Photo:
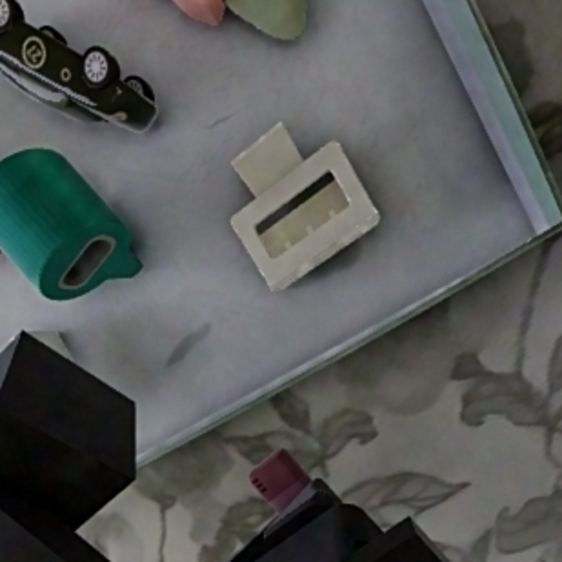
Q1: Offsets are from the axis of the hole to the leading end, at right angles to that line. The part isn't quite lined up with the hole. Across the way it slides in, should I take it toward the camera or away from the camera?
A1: toward
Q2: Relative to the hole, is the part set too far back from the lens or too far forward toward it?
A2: Too far back from the lens, 11 mm.
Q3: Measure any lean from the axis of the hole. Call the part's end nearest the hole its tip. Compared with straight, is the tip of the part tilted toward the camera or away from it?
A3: The tip is tilted 5° toward the camera.
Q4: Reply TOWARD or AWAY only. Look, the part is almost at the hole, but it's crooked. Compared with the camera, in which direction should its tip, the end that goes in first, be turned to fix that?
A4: AWAY
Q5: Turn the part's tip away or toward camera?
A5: away
